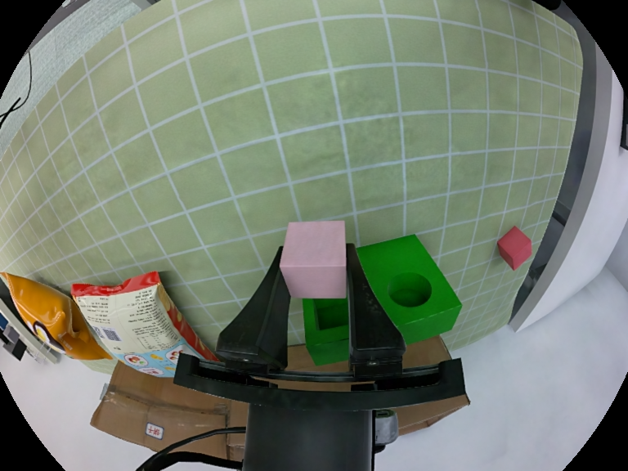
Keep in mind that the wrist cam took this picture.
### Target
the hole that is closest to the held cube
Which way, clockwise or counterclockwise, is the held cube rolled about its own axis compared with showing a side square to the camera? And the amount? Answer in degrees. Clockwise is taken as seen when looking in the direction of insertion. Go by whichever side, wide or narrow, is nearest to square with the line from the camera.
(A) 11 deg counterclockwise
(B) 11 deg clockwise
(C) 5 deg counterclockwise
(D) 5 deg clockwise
B
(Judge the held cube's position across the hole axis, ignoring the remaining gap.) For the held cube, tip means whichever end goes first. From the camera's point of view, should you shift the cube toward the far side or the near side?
The near side
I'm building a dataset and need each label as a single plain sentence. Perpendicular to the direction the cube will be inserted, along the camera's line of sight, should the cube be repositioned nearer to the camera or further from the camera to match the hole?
It should be repositioned nearer to the camera.
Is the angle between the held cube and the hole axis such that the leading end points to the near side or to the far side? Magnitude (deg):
10 deg to the far side
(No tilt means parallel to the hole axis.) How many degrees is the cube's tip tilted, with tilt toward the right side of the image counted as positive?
-3°
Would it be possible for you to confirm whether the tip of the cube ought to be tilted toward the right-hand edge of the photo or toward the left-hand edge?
It ought to be tilted toward the right-hand edge.
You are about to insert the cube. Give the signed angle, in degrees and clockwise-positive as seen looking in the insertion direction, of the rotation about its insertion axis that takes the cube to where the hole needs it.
-11°
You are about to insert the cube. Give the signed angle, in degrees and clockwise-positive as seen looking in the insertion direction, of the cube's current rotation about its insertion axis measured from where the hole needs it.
+11°
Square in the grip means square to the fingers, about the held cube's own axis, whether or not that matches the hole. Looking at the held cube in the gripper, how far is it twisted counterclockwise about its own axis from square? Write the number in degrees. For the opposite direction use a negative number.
-1
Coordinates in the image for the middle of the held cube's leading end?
[319, 276]
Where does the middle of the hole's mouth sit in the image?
[337, 306]
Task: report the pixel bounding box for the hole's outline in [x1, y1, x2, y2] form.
[311, 284, 365, 331]
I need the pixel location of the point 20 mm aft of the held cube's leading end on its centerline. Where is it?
[316, 257]
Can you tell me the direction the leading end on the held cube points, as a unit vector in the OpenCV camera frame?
[0.11, 0.70, 0.71]
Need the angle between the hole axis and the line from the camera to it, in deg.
37
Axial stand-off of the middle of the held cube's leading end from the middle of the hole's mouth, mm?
33 mm
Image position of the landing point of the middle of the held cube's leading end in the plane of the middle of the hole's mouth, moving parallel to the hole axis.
[327, 305]
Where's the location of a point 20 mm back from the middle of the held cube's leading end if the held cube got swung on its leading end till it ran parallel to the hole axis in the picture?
[314, 254]
